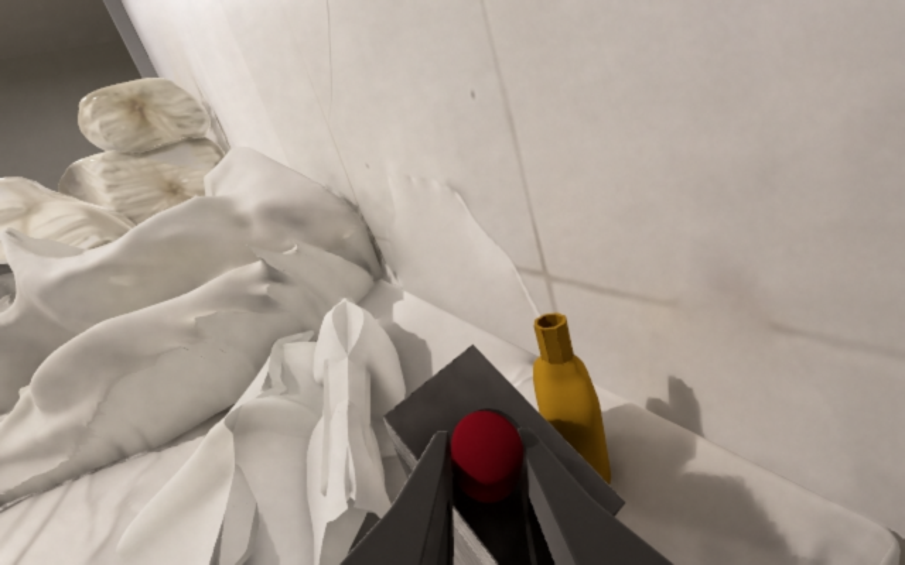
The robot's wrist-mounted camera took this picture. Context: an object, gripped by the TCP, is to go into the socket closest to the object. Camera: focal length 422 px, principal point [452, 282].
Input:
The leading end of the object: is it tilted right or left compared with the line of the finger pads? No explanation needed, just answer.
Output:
left
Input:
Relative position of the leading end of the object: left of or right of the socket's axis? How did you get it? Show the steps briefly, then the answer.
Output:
Leading end at [485, 464], socket at [491, 445]
Gap along the axis ≈ 3.3 mm
Pushed straight in, it lands at [483, 466]
Its miss has a component of 8.3 px left
Scale that way ≈ 3.74 px/mm
Offset = 8.3 / 3.74 = 2.2 mm
Final answer: left
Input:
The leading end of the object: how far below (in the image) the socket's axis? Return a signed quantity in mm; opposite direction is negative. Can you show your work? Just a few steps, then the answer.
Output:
Leading end at [485, 464], socket at [491, 445]
Gap along the axis ≈ 3.3 mm
Pushed straight in, it lands at [483, 466]
Its miss has a component of 21.4 px down in the image
Scale that way ≈ 3.98 px/mm
Offset = 21.4 / 3.98 = 5.4 mm
Final answer: 5.4
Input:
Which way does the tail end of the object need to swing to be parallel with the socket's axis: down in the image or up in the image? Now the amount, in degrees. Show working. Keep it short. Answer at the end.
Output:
Leading end at [485, 464]
20 mm back along its center line: [493, 449]
If it were straight, that would be at [494, 446]
The difference has a component of 2.8 px down in the image
At about 4.85 px/mm, that's 2.8 / 4.85 = 0.6 mm
Its tail end leans asin(0.6 / 20) = 2° that way, so its leading end points up in the image
Final answer: up, 2 degrees
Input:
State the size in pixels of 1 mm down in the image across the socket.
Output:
3.9
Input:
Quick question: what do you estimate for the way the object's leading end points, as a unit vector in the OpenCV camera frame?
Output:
[-0.03, 0.52, 0.85]
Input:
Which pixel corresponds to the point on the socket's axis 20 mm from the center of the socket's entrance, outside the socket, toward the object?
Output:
[500, 425]
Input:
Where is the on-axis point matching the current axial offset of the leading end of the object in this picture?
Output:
[492, 442]
